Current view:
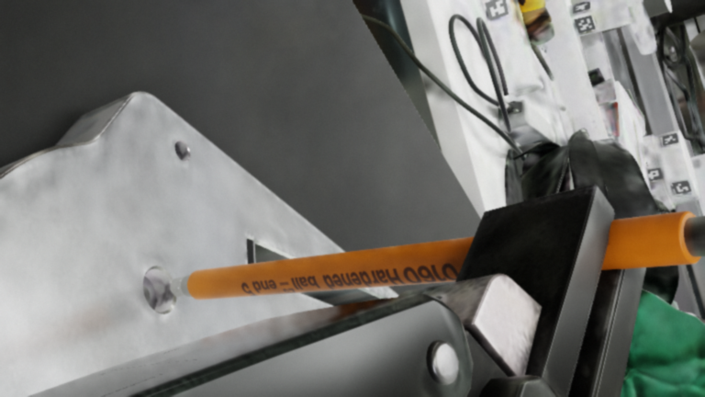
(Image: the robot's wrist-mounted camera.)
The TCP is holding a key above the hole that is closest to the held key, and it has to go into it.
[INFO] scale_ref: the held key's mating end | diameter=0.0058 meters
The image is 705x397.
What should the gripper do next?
Swing the key's back end 6° up in the image and 21° away from the camera, pivoting on its leading end. Then slide it straight in.
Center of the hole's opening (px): [160, 289]
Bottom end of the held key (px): [176, 287]
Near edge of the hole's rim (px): [145, 294]
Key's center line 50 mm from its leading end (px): [294, 275]
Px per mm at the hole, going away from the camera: 2.4
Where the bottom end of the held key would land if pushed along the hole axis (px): [161, 291]
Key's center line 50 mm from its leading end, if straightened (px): [337, 239]
